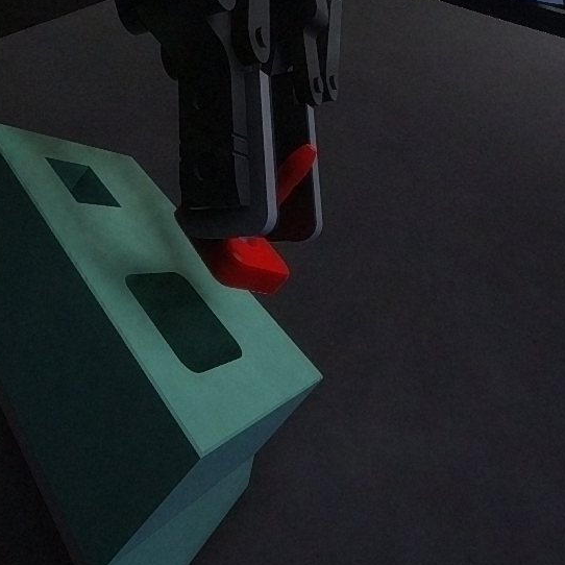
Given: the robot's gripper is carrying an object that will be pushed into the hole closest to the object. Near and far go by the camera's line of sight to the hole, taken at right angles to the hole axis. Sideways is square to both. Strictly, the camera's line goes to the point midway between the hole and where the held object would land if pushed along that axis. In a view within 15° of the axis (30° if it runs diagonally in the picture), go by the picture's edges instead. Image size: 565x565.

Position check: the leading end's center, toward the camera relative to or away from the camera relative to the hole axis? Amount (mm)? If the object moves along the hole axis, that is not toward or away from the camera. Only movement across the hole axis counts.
away, 1.5 mm
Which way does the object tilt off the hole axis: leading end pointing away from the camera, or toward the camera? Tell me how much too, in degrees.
away, 1 deg
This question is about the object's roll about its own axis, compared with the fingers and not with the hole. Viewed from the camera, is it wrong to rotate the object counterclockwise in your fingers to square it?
No
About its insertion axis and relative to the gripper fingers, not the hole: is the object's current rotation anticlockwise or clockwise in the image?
clockwise
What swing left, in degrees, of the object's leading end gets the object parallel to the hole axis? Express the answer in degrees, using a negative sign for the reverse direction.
-1
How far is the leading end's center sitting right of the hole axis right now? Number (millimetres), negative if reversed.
-2.7
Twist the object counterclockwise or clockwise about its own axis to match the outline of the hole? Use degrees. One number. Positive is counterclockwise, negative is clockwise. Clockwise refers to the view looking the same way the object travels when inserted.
12
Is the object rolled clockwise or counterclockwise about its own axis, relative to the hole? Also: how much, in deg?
clockwise, 12 deg
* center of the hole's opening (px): (185, 316)
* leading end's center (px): (221, 254)
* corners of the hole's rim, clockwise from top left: (118, 274), (180, 271), (247, 355), (191, 376)
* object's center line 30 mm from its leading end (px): (296, 166)
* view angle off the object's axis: 70 deg
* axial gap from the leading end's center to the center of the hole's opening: 18.5 mm
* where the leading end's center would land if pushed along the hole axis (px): (178, 306)
